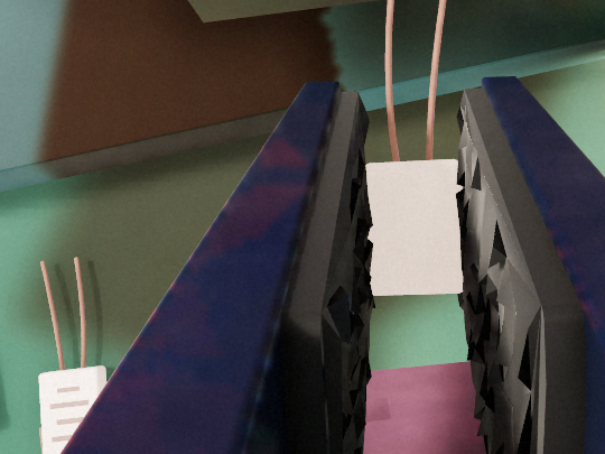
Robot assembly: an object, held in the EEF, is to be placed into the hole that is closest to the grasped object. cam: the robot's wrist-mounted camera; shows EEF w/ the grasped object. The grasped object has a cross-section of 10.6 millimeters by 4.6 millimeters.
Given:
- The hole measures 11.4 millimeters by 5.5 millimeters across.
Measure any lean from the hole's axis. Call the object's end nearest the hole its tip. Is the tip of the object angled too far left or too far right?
Too far left

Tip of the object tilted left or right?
Left

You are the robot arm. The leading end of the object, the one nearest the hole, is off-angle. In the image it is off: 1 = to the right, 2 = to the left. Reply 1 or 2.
2

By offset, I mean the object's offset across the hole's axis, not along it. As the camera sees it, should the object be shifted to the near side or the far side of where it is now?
the far side

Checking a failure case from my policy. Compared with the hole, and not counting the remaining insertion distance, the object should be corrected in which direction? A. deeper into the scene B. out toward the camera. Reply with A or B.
A

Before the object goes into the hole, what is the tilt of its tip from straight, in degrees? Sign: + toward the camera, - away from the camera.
+18°

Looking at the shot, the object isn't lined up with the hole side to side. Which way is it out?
Right

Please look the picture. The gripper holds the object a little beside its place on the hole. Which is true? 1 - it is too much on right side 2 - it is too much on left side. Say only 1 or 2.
1
